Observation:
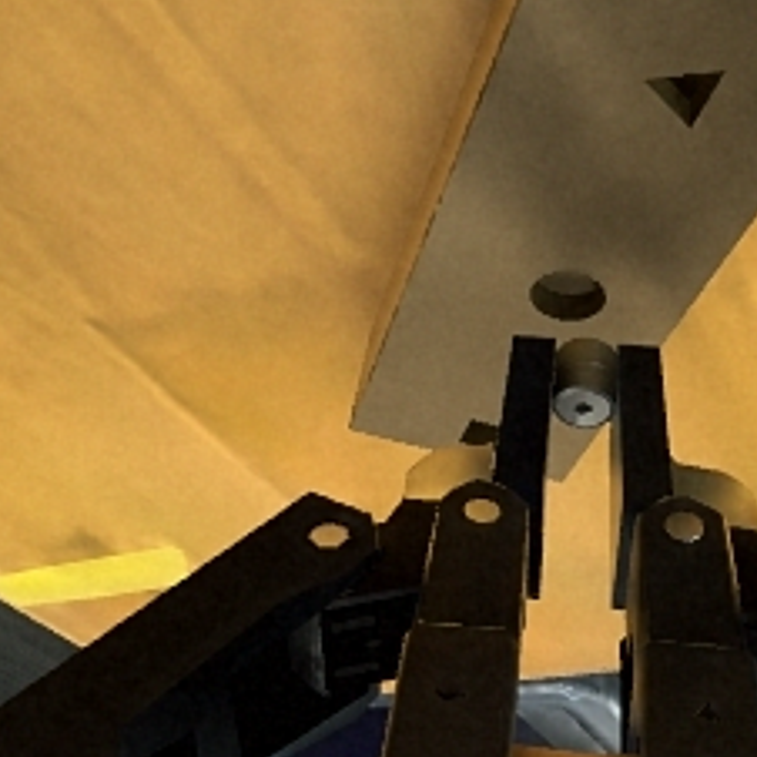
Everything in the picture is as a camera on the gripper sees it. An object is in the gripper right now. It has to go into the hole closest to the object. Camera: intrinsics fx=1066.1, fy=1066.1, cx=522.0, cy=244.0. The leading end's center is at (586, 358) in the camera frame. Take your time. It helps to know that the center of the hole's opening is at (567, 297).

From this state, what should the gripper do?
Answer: Tilt the object's back end 5.8 degrees to the far side, pivoting on its leading end. Shift the object 3.9 mm left and 6.4 mm to the far side. Then push it straight in.

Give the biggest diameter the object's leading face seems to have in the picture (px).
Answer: 64 px

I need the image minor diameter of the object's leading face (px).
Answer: 43 px

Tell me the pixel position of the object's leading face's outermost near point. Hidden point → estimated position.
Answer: (588, 336)

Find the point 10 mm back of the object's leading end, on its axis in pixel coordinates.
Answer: (584, 404)

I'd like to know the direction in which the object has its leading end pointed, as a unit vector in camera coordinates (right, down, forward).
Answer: [0.09, -0.66, 0.75]

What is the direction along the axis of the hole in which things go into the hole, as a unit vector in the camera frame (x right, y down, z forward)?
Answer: [0.08, -0.73, 0.68]

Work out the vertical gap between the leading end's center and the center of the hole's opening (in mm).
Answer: 18.4 mm

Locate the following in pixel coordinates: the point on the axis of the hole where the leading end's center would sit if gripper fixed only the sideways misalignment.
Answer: (562, 379)

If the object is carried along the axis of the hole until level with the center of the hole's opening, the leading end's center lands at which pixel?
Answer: (591, 275)
